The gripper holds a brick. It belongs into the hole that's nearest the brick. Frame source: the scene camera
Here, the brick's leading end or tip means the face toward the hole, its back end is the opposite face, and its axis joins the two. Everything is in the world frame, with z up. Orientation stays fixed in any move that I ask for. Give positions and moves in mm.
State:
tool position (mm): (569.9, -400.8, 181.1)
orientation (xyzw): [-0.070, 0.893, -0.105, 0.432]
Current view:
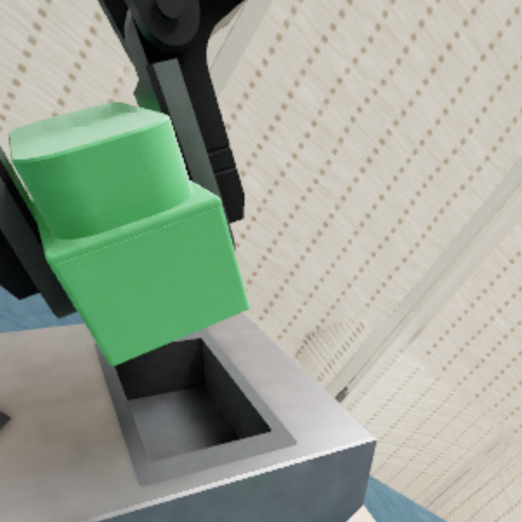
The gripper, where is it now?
(569.9, -400.8, 181.1)
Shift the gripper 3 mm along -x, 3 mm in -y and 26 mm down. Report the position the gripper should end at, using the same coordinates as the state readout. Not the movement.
(566.9, -403.8, 155.1)
